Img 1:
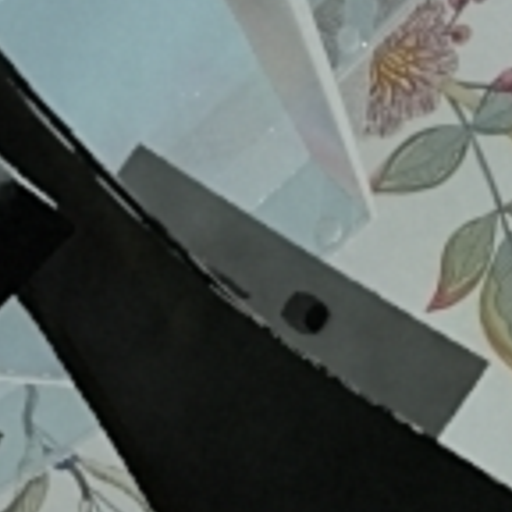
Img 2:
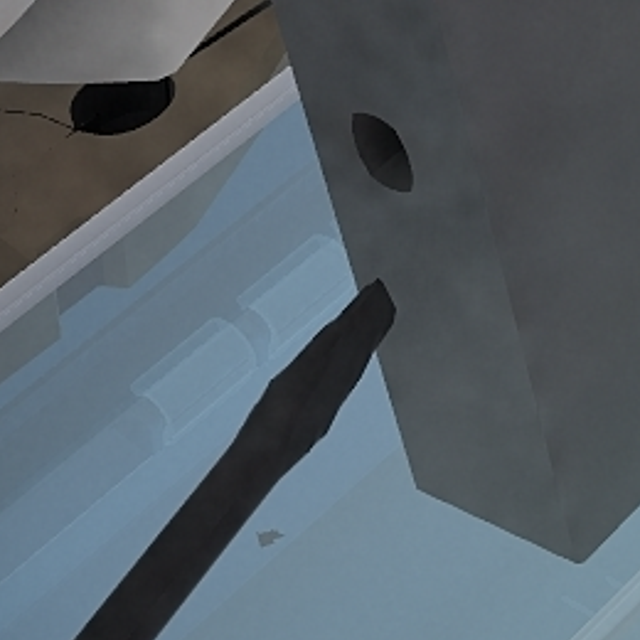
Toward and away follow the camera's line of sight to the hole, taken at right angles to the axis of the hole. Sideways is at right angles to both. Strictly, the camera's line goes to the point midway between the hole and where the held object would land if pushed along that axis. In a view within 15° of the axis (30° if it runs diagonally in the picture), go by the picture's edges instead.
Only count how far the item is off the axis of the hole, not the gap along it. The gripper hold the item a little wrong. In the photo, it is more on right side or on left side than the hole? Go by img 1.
Left side
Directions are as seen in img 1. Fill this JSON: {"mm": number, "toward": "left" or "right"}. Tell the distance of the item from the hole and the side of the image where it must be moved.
{"mm": 8, "toward": "right"}
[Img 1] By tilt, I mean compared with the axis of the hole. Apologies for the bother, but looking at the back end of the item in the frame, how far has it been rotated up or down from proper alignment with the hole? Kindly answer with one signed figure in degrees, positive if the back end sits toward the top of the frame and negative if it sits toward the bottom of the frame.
+5°
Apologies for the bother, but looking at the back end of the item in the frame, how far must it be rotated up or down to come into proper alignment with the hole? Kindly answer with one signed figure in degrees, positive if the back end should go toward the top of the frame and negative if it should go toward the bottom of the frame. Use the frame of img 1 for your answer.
-5°
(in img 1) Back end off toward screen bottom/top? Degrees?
Toward screen top, 5°
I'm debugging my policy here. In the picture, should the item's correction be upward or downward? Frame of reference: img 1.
Downward
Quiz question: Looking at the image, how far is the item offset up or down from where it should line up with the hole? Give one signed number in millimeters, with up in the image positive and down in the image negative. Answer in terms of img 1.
+5 mm
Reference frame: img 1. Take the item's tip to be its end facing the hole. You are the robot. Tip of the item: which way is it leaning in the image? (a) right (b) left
a
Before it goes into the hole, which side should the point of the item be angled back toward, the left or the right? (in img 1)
It should be angled back toward the left.
